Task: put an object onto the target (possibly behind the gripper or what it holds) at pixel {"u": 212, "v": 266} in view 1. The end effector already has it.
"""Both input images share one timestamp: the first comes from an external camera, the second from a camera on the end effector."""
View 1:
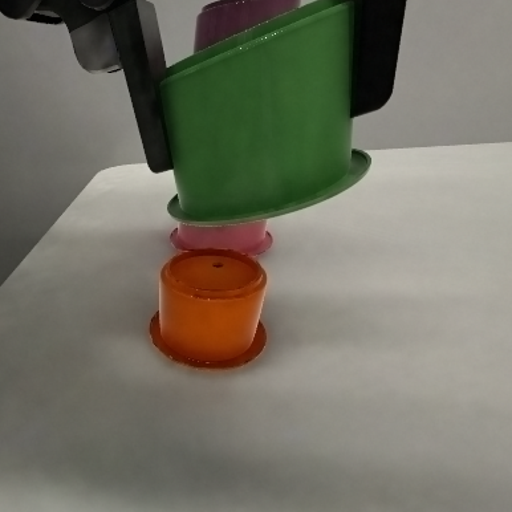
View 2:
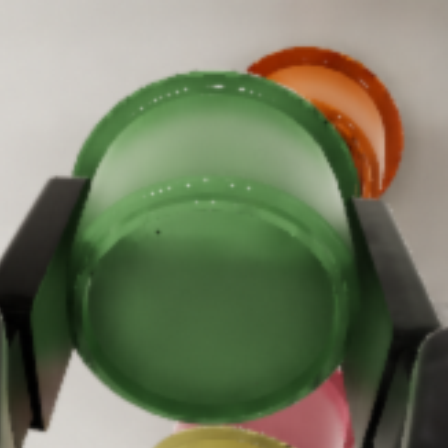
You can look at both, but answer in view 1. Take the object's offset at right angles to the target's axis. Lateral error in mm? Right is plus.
11 mm
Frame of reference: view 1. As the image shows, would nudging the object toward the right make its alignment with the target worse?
Yes
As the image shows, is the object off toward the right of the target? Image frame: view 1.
Yes
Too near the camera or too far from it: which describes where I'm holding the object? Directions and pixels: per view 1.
Too near the camera.
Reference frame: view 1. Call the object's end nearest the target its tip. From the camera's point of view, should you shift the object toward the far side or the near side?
The far side
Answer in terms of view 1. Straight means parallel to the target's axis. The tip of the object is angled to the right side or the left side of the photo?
It is angled to the right side.
